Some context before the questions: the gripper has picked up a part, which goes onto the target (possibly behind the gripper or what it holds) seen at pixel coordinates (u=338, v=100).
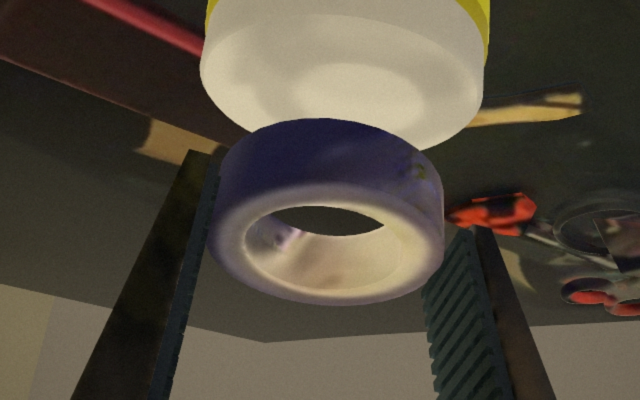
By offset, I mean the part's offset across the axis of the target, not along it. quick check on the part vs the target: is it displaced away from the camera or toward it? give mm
toward the camera, 6.2 mm
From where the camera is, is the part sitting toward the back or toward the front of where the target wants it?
front
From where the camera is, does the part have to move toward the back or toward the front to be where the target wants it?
back
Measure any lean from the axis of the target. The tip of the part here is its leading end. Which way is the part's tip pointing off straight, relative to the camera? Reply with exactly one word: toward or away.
away
